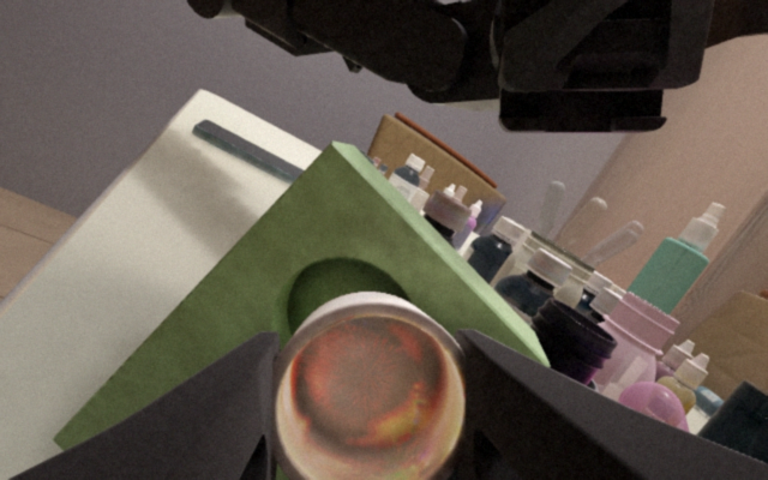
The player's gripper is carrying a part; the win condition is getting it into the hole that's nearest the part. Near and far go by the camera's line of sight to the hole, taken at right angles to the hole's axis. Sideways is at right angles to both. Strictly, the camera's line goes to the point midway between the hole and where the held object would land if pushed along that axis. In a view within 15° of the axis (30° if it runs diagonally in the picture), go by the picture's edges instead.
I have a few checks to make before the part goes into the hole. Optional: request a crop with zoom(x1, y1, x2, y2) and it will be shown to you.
zoom(150, 30, 600, 480)
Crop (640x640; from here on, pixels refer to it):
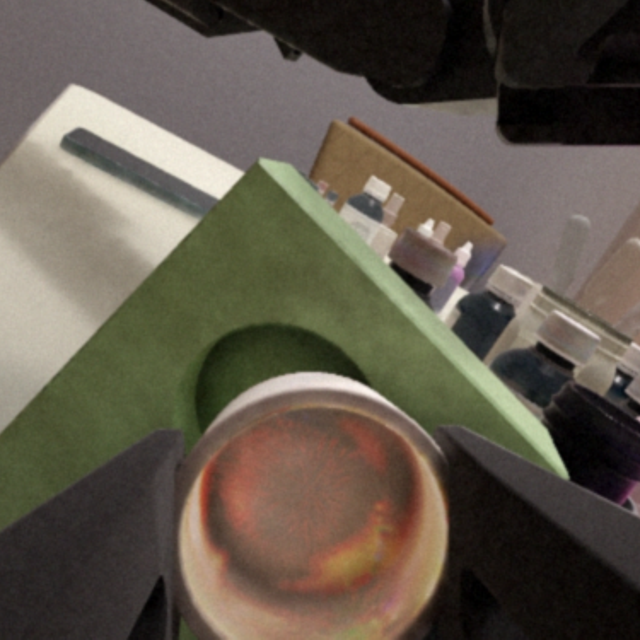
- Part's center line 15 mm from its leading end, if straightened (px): (280,550)
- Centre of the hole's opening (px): (274,427)
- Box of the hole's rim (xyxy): [173, 322, 381, 528]

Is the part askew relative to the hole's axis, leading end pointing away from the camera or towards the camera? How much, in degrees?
Away, 12°
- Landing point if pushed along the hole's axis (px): (330,435)
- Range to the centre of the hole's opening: 10.1 cm

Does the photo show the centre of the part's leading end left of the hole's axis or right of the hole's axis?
Right

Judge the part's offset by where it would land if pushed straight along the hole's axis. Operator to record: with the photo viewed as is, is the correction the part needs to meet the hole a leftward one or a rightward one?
Leftward
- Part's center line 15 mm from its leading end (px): (315,536)
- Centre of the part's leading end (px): (308,486)
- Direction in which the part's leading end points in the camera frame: [-0.08, -0.05, 1.00]
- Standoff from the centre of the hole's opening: 17.3 mm
